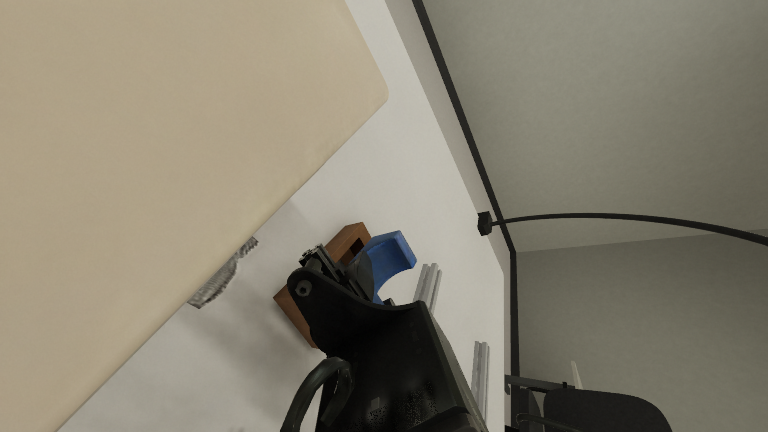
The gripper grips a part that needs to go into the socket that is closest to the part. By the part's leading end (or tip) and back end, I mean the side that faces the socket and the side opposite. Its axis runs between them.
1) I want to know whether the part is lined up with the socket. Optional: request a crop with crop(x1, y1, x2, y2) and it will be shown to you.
crop(290, 230, 430, 370)
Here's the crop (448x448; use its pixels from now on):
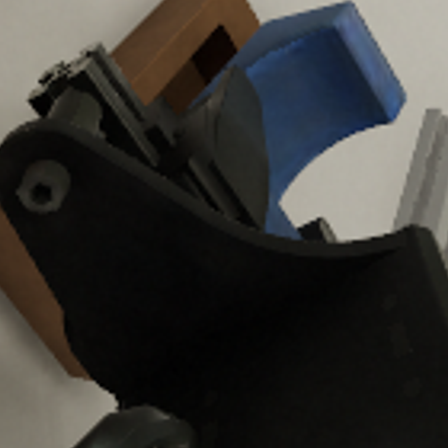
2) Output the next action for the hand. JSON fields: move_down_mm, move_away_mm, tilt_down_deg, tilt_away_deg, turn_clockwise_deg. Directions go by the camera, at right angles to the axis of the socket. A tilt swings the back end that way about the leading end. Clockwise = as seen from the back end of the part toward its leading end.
{"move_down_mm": 0.1, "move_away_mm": -2.4, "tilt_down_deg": 1, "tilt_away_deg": 6, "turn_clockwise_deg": -1}
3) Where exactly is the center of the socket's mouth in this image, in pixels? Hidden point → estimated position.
(187, 147)
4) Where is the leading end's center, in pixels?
(230, 143)
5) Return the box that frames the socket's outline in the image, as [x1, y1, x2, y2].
[71, 21, 273, 299]
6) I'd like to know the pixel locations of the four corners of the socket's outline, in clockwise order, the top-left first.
(221, 21), (273, 113), (146, 299), (71, 193)
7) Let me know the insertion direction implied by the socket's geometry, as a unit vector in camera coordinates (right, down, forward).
[-0.80, 0.19, 0.57]
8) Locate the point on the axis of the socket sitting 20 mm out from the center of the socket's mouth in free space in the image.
(250, 142)
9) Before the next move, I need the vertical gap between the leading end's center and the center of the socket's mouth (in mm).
11.7
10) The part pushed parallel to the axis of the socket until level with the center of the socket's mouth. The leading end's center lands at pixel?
(194, 146)
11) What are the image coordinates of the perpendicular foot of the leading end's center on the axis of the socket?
(223, 144)
